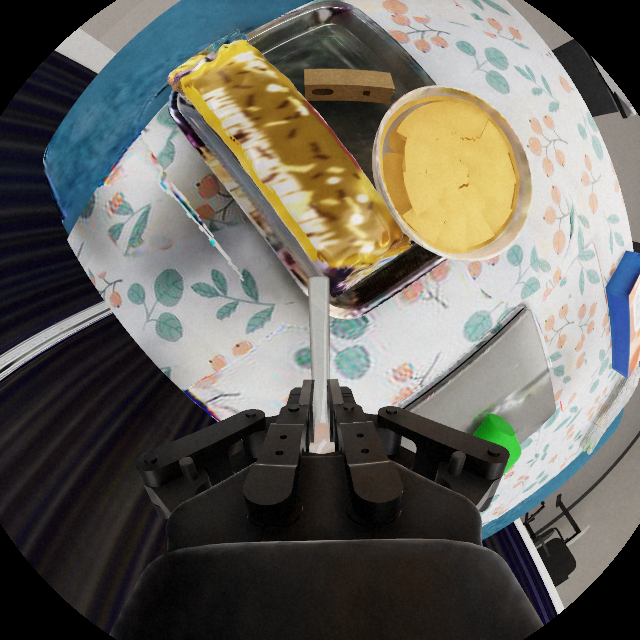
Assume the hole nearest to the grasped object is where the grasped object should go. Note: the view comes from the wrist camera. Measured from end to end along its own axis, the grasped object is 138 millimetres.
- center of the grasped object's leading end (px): [318, 275]
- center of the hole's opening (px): [322, 91]
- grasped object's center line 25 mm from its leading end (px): [319, 320]
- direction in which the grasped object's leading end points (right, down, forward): [-0.02, -0.99, -0.13]
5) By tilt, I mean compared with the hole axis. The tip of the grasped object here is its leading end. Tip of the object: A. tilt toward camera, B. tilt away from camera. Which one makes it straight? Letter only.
B
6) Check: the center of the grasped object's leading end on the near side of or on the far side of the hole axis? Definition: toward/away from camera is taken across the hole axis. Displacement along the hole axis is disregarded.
far side
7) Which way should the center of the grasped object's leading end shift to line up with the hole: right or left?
right
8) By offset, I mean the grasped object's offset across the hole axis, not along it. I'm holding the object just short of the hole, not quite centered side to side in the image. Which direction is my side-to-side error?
Leftward.
